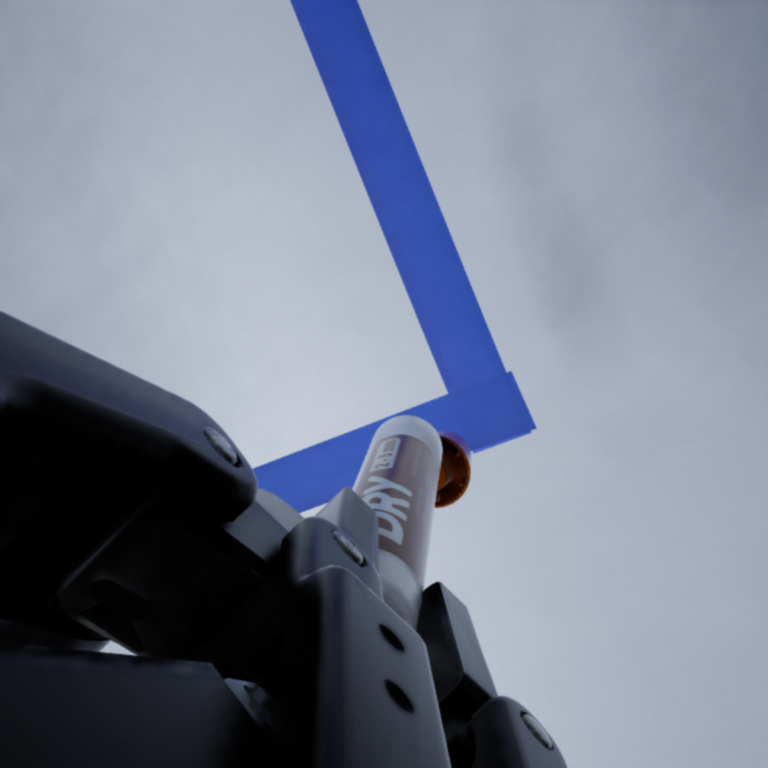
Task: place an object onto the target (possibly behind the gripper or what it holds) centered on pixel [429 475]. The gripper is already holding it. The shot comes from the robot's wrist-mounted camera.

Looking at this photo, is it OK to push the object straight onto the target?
Not yet. Swing the object's back end 6° left and 7° up in the image, pivoting on its leading end. Shift the object 5.4 mm right and 7.0 mm down in the image. Then push it straight on.
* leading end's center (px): [406, 449]
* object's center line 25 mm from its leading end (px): [398, 482]
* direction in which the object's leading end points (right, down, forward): [0.10, -0.22, 0.97]

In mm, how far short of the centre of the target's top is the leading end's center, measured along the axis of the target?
Unclear from nearly end-on: about 0 to 16 mm. A look from the side would help.
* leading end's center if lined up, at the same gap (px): [428, 477]
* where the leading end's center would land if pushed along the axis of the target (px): [408, 447]
